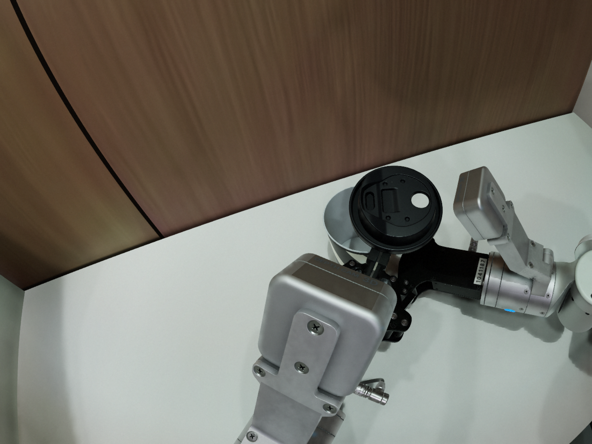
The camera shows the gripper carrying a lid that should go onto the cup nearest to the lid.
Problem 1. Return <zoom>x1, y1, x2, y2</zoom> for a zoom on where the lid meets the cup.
<zoom>280, 90, 520, 330</zoom>
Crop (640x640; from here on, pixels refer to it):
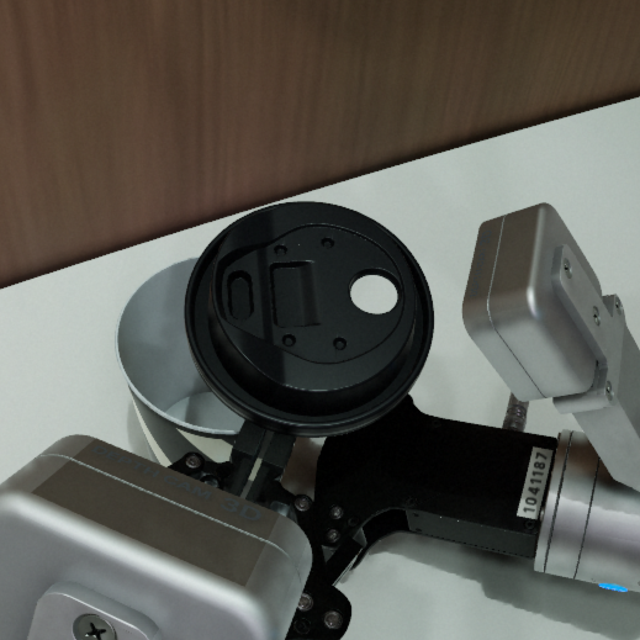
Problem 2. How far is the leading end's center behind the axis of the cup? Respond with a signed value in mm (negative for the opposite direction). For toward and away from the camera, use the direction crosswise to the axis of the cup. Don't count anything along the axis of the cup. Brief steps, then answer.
Leading end at (308, 318), cup at (226, 335)
Gap along the axis ≈ 25.6 mm
Pushed straight on, it lands at (300, 360)
Its miss has a component of 13.3 px toward the viewer
Scale that way ≈ 2.07 px/mm
Offset = 13.3 / 2.07 = 6.4 mm
Answer: -6.4
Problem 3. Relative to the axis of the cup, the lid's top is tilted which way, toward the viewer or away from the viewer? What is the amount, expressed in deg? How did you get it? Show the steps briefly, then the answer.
If it were straight, the lid would be seen about 40° from end-on
It's seen about 27° from end-on
Its top leans 40 - 27 = 13° toward the viewer, so its leading end points away from the viewer
Answer: toward, 13°
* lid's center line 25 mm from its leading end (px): (313, 284)
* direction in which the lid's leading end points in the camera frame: [0.23, 0.41, 0.88]
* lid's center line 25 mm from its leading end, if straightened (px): (318, 271)
